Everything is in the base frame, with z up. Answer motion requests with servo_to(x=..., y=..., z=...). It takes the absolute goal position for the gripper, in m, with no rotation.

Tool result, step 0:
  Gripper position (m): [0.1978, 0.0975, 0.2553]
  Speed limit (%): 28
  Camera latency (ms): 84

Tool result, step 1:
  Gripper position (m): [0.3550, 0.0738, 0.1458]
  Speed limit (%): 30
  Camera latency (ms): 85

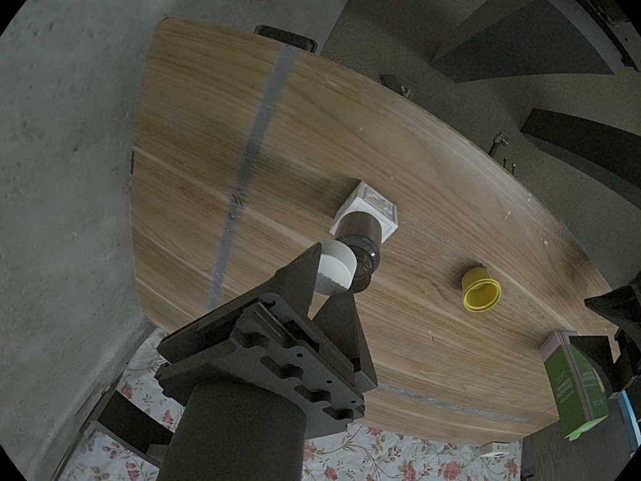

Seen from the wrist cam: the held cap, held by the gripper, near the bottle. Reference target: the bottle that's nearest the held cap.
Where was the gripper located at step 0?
[0.1978, 0.0975, 0.2553]
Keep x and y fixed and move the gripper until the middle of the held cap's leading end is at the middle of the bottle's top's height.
servo_to(x=0.3550, y=0.0738, z=0.1416)
